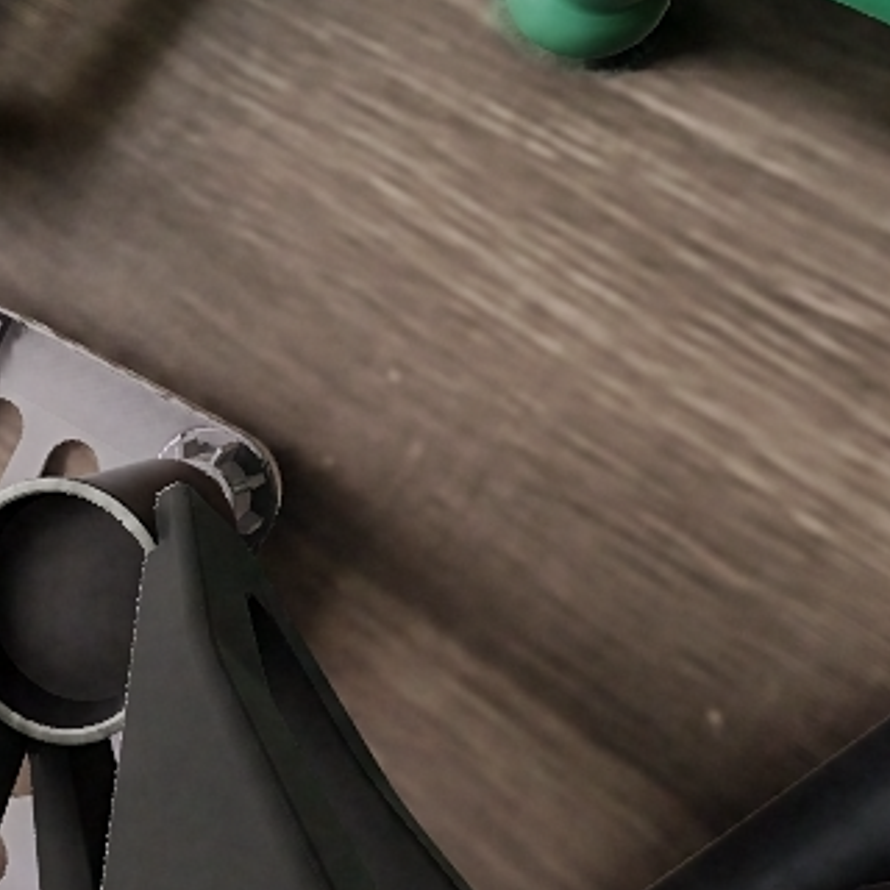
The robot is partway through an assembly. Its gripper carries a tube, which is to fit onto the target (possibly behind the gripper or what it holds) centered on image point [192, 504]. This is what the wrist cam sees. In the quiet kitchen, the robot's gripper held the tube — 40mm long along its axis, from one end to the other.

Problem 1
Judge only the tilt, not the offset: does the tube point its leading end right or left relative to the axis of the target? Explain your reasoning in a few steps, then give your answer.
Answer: Leading end at (168, 533)
30 mm back along its center line: (90, 585)
If it were straight, that would be at (115, 563)
The difference has a component of 26.2 px left
At about 8.15 px/mm, that's 26.2 / 8.15 = 3.2 mm
Its back end leans asin(3.2 / 30) = 6° that way, so its leading end points right
So: Right

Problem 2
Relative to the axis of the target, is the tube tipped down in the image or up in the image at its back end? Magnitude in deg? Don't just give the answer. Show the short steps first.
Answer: Leading end at (168, 533)
30 mm back along its center line: (90, 585)
If it were straight, that would be at (115, 563)
The difference has a component of 23.0 px down in the image
At about 8.92 px/mm, that's 23.0 / 8.92 = 2.6 mm
Its back end leans asin(2.6 / 30) = 5° that way, so its leading end points up in the image
So: 5 deg down

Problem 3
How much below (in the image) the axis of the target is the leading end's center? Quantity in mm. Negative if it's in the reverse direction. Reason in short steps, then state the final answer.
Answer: Leading end at (168, 533), target at (192, 504)
Gap along the axis ≈ 10.9 mm
Pushed straight on, it lands at (181, 524)
Its miss has a component of 20.5 px down in the image
Scale that way ≈ 6.42 px/mm
Offset = 20.5 / 6.42 = 3.2 mm
So: 3.2

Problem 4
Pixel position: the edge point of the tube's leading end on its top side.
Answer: (165, 456)

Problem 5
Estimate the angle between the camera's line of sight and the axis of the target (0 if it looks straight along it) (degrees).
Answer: 11

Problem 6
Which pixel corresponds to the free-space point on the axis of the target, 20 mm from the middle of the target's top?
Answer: (167, 517)

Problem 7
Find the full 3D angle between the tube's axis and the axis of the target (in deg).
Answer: 8
